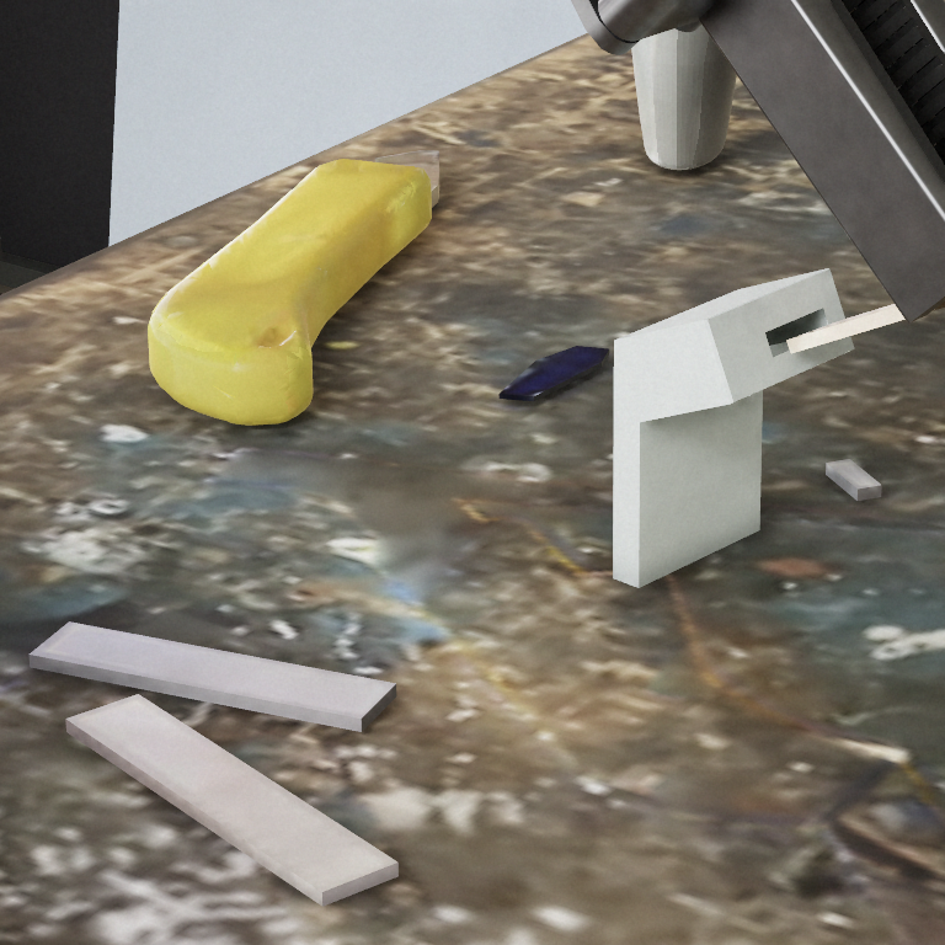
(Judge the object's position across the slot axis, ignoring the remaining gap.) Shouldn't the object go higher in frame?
Yes
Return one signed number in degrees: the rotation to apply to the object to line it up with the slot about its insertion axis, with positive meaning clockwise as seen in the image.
-2
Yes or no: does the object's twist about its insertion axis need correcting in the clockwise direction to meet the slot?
No
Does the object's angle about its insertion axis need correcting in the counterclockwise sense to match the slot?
Yes.
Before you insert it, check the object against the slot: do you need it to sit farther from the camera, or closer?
Closer
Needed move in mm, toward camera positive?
2 mm
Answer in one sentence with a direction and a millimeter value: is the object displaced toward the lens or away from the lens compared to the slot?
It is displaced 2 mm away from the lens.
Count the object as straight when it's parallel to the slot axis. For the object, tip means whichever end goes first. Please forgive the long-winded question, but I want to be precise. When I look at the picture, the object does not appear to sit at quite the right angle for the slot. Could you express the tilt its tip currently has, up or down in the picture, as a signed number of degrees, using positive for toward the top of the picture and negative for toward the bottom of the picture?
-4°
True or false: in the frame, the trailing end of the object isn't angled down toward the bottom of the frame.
True
